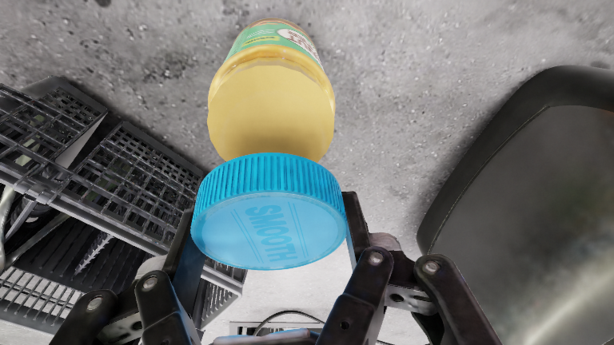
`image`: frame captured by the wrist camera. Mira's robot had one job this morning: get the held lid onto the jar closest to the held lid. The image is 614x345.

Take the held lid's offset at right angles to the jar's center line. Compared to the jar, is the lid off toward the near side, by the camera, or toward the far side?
Toward the far side, 28.0 mm.

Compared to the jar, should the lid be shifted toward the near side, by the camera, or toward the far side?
Toward the near side, 28.0 mm.

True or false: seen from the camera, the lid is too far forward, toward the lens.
False

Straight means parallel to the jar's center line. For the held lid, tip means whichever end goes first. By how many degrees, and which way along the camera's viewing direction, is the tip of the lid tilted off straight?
13° toward the camera

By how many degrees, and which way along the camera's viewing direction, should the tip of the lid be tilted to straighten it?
13° away from the camera

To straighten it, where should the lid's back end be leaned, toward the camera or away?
It should be leaned toward the camera.

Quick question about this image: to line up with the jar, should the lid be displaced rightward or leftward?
It should be displaced leftward.
